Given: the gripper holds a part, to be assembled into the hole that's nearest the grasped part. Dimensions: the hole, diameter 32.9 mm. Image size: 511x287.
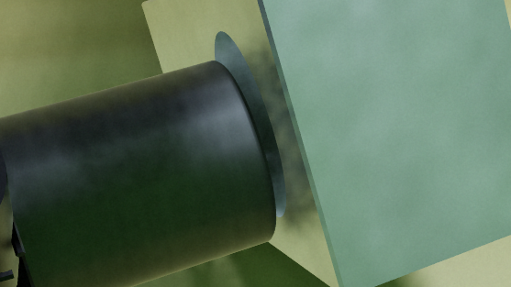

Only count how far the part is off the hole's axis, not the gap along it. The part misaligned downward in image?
Yes
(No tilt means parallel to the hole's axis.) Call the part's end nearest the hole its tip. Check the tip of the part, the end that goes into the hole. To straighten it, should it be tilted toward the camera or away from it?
Toward the camera
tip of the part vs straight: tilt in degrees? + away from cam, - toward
+2°
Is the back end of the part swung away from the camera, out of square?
No
